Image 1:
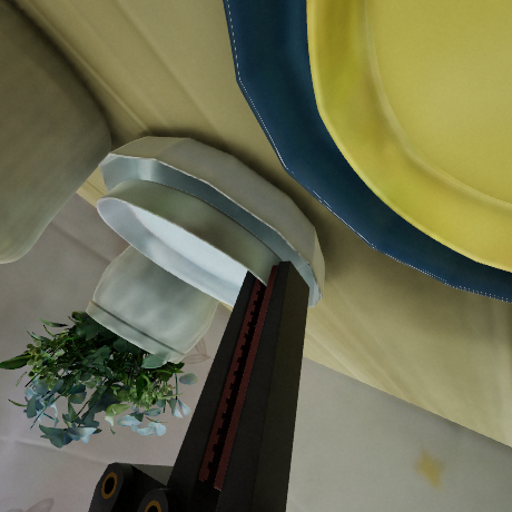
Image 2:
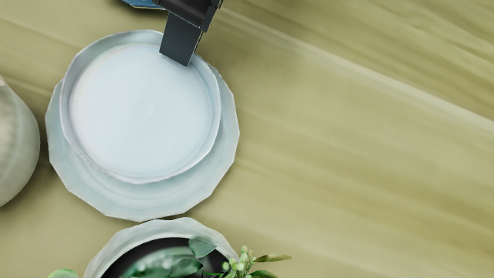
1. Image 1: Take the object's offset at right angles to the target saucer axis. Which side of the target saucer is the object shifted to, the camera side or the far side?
The camera side, 12 mm.

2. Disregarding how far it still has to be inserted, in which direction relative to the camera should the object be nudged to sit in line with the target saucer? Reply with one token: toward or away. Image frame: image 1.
away

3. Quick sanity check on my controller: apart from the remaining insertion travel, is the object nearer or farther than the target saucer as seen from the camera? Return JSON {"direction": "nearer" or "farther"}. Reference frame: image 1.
{"direction": "nearer"}
